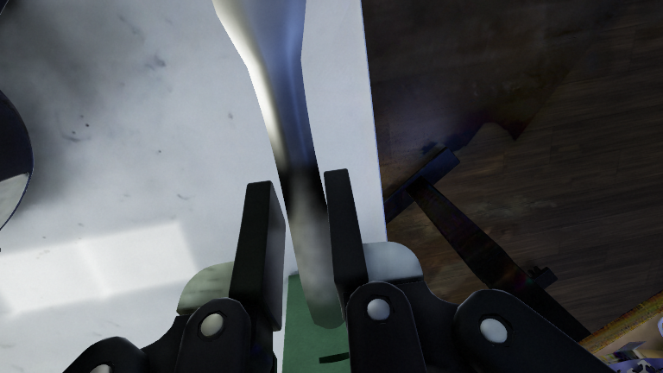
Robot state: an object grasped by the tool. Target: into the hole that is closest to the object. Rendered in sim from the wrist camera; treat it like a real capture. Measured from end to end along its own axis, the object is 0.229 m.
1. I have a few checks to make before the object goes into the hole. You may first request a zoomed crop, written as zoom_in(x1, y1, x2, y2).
zoom_in(230, 113, 490, 373)
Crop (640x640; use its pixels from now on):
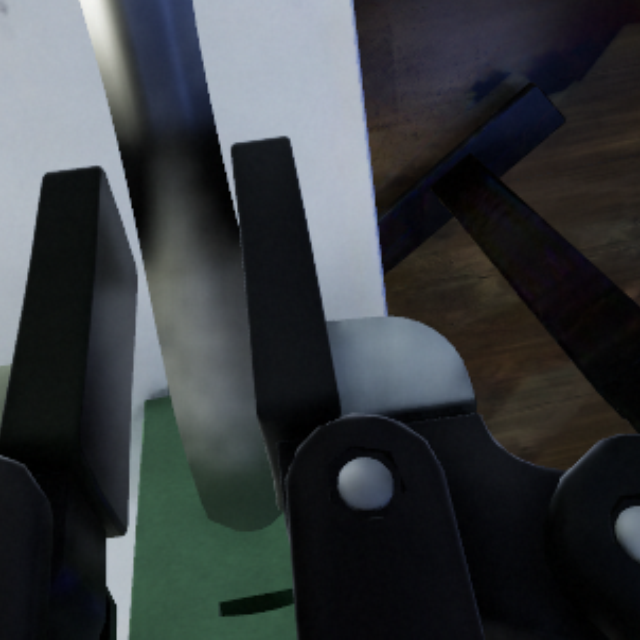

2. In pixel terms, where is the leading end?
(253, 524)

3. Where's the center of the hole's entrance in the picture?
(261, 603)

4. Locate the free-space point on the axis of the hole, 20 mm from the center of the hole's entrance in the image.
(246, 531)

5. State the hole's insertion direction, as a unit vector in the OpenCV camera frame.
[0.15, 0.92, 0.36]

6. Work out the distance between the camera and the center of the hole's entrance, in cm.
18.0 cm

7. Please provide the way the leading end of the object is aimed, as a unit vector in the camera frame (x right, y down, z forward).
[0.12, 0.79, 0.60]

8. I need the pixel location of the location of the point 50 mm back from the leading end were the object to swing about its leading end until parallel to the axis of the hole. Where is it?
(208, 299)

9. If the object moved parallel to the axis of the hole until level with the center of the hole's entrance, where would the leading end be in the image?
(272, 621)

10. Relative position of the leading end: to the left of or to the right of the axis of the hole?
Right

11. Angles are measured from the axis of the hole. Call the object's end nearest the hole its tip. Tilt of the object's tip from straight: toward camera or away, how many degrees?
Away, 15°

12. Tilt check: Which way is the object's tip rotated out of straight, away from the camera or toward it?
The tip is rotated 15° away from the camera.

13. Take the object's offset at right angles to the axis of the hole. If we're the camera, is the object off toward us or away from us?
toward us

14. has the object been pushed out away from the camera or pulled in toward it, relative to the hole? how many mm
pulled in toward the camera, 5 mm

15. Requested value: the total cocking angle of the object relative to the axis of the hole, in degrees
15°
